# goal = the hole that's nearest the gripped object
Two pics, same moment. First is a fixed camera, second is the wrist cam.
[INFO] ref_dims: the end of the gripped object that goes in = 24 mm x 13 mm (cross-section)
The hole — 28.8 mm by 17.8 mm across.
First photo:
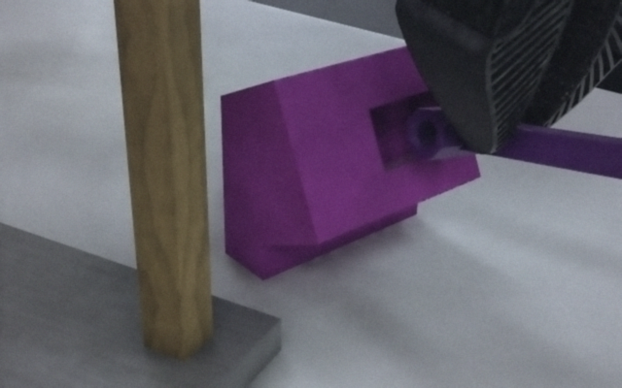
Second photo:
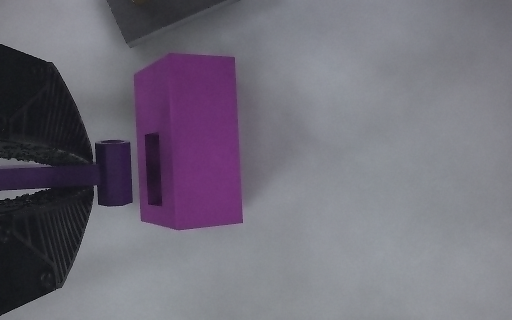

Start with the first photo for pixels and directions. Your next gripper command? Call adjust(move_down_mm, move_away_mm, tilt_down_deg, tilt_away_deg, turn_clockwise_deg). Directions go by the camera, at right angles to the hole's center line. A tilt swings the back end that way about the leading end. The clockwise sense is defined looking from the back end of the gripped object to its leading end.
adjust(-1.0, -0.5, -14, -2, -10)
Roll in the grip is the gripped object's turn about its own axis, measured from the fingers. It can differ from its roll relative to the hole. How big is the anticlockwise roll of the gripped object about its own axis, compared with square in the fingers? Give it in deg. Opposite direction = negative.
-11
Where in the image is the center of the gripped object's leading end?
(436, 128)
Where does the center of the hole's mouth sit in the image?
(413, 128)
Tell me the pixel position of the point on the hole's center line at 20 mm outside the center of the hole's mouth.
(465, 119)
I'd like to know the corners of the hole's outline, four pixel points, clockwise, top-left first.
(368, 109), (440, 86), (454, 145), (384, 172)
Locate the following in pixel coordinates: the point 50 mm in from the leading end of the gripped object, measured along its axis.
(598, 154)
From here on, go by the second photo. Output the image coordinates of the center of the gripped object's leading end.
(131, 171)
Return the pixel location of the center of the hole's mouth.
(153, 169)
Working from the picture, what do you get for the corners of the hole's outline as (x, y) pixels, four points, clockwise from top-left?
(144, 134), (158, 131), (162, 206), (148, 204)
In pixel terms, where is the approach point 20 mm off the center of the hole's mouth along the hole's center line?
(102, 172)
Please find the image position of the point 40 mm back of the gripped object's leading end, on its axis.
(20, 177)
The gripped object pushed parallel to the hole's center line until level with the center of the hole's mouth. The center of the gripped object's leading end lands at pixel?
(152, 170)
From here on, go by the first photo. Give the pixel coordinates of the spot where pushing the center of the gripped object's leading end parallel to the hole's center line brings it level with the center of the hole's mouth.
(415, 131)
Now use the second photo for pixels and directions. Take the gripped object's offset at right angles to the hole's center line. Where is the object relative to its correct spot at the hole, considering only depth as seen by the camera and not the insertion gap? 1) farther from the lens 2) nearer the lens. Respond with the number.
1
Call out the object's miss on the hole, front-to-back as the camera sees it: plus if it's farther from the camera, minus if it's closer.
+1.1 mm
